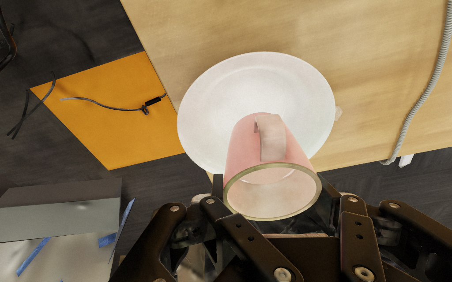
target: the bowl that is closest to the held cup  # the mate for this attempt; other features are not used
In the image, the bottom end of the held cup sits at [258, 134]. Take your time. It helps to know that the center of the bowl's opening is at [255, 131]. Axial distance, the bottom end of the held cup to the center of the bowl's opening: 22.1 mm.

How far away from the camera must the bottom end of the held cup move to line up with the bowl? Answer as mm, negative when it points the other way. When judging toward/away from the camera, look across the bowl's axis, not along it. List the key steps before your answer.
Leading end at [258, 134], bowl at [255, 131]
Gap along the axis ≈ 22.1 mm
Pushed straight in, it lands at [255, 120]
Its miss has a component of 11.2 px nearer to the camera
Scale that way ≈ 0.79 px/mm
Offset = 11.2 / 0.79 = 14.2 mm
Answer: 14.2
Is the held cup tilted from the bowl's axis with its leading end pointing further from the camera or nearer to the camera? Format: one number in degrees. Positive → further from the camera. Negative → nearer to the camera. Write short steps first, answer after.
If it were straight, the held cup would be seen about 40° from end-on
It's seen about 41° from end-on
Its tail end leans 41 - 40 = 1° further from the camera, so its leading end points nearer to the camera
Answer: -1
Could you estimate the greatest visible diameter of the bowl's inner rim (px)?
155
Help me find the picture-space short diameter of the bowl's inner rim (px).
121
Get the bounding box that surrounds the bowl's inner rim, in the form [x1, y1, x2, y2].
[179, 55, 332, 179]
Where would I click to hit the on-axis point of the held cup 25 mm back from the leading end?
[262, 153]
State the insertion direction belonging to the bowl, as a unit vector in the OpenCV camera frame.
[-0.03, -0.65, 0.76]
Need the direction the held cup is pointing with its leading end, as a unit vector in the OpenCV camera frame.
[-0.02, -0.66, 0.75]
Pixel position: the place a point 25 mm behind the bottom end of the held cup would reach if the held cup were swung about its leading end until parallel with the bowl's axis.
[263, 153]
